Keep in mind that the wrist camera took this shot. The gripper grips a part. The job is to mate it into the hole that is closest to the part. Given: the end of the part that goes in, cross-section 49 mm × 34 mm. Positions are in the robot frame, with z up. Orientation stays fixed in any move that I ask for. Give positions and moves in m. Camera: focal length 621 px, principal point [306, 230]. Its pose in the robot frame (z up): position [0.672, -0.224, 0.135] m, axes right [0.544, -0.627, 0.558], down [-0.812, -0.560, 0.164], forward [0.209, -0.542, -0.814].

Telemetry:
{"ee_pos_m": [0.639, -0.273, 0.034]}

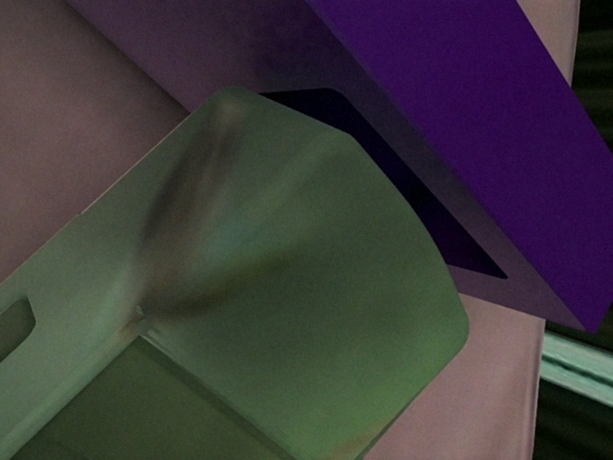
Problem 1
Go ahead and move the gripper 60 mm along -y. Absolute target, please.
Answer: [0.639, -0.333, 0.034]
